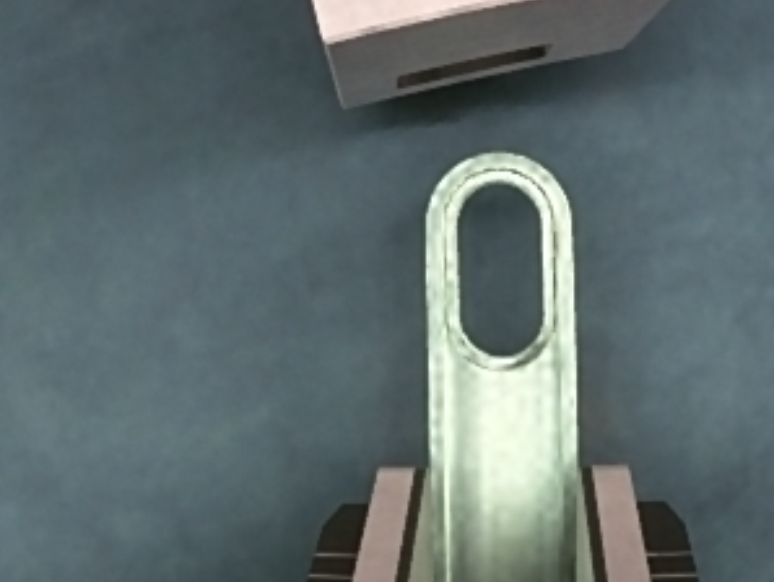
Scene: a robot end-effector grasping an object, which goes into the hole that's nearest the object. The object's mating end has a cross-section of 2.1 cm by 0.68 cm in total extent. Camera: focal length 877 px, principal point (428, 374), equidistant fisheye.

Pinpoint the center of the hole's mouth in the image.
(474, 65)

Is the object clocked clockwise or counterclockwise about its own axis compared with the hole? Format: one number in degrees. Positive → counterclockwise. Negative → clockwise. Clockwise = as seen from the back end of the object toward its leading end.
8

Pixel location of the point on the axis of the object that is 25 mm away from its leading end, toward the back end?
(501, 329)

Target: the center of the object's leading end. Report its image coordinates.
(496, 154)

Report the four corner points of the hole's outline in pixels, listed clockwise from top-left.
(396, 76), (554, 42), (545, 57), (396, 90)

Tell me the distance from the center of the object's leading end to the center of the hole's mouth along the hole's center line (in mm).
12.6

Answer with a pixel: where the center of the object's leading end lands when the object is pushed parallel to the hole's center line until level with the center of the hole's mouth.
(474, 71)

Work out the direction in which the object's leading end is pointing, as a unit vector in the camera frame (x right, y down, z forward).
[-0.03, -0.99, -0.12]

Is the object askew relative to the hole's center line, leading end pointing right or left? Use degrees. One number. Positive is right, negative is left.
13

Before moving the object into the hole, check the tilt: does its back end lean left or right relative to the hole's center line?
Left

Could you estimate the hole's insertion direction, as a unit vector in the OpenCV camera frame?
[-0.24, -0.96, -0.10]

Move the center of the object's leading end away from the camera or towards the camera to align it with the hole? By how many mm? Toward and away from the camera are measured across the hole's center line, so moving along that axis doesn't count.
3.5 mm towards
